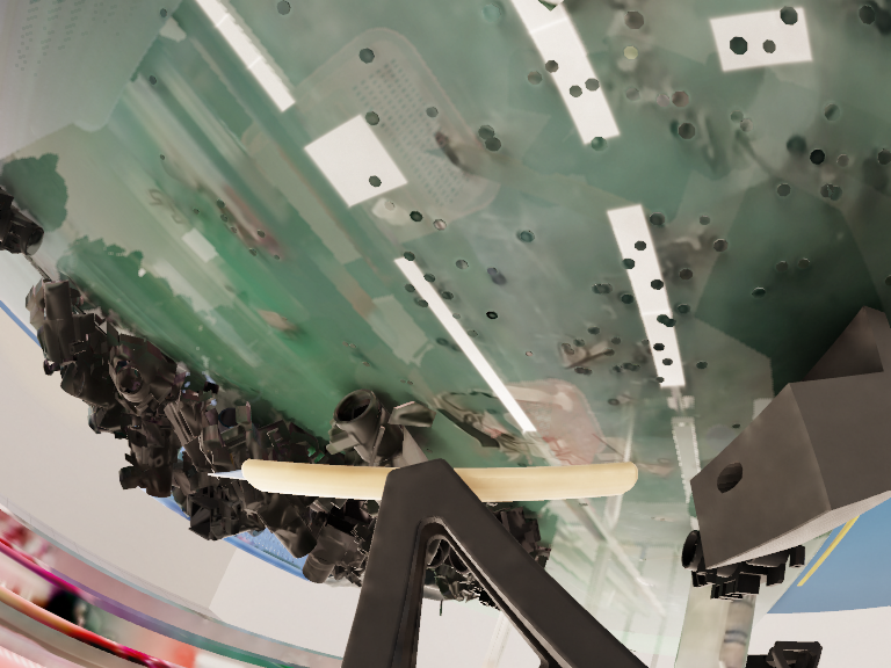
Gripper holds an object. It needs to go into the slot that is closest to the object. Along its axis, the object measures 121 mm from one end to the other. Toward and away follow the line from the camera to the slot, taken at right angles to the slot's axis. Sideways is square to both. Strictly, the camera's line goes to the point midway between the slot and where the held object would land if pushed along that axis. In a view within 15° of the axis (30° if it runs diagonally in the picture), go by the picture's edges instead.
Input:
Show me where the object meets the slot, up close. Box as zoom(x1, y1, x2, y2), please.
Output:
zoom(390, 198, 860, 668)
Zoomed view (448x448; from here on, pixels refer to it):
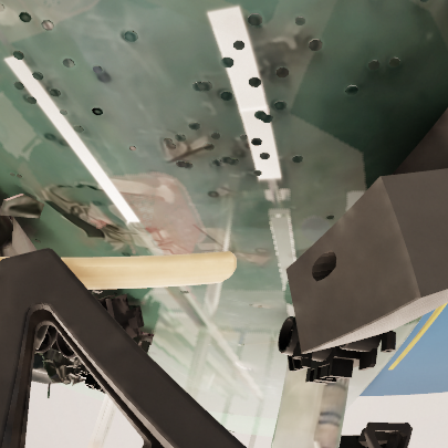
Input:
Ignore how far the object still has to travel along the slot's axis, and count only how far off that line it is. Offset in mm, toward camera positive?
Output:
2.5 mm
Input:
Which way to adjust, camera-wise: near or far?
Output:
Far.
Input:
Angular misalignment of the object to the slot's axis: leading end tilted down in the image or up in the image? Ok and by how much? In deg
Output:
1 degree down
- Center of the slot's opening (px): x=323, y=266
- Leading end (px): x=229, y=267
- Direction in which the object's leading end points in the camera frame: [1.00, -0.02, -0.06]
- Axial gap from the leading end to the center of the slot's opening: 0.0325 m
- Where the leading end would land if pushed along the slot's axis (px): x=326, y=254
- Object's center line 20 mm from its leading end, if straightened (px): x=160, y=273
